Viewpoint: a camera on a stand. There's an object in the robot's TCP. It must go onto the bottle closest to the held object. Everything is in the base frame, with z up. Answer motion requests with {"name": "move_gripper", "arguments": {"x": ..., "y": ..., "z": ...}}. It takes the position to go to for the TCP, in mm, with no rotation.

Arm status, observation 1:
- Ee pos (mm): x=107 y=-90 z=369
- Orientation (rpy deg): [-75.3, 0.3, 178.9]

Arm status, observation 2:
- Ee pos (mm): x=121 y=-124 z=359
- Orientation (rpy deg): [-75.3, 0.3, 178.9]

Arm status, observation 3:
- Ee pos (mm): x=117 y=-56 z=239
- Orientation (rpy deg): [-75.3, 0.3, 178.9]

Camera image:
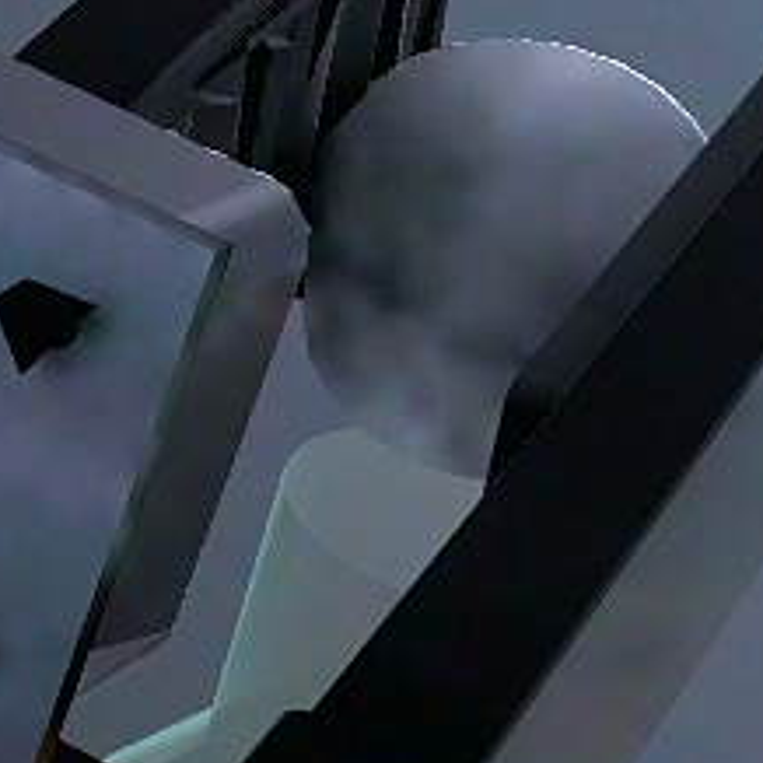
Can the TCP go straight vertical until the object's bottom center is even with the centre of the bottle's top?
{"name": "move_gripper", "arguments": {"x": 117, "y": -56, "z": 225}}
